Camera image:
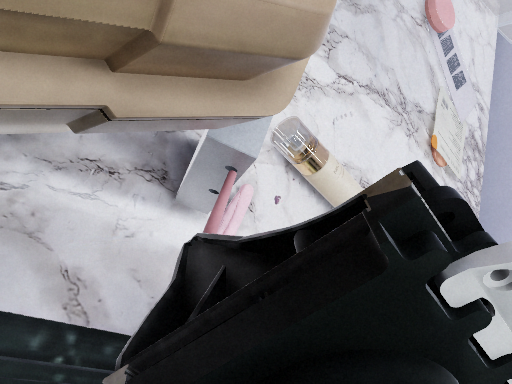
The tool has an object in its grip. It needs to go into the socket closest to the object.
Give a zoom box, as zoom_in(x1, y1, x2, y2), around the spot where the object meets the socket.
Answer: zoom_in(160, 130, 260, 230)
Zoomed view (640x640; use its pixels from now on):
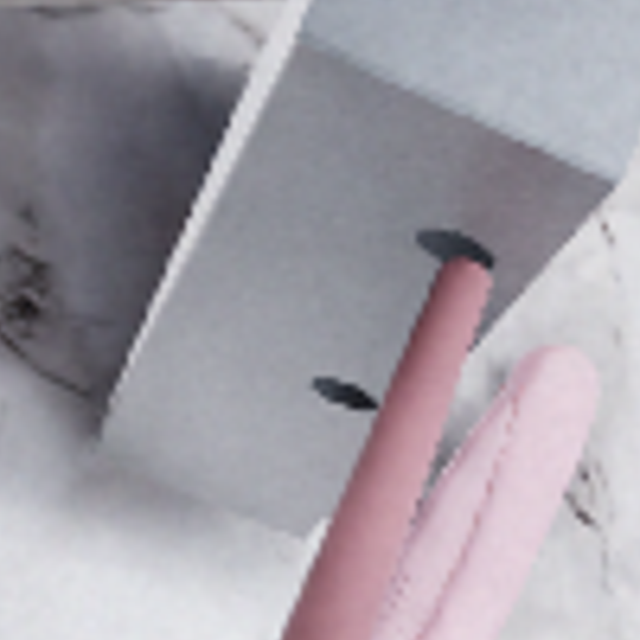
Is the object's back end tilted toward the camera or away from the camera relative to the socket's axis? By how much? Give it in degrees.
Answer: 25 deg toward
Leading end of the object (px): (466, 274)
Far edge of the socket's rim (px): (450, 264)
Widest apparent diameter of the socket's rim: 85 px
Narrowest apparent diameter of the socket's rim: 32 px
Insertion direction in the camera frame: [0.32, -0.88, 0.35]
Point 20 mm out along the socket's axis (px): (374, 457)
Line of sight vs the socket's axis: 68 deg
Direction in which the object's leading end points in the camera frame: [0.21, -0.67, 0.72]
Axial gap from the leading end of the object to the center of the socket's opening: 3.0 mm
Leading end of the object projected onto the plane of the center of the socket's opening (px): (477, 244)
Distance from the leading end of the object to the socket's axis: 3.4 mm
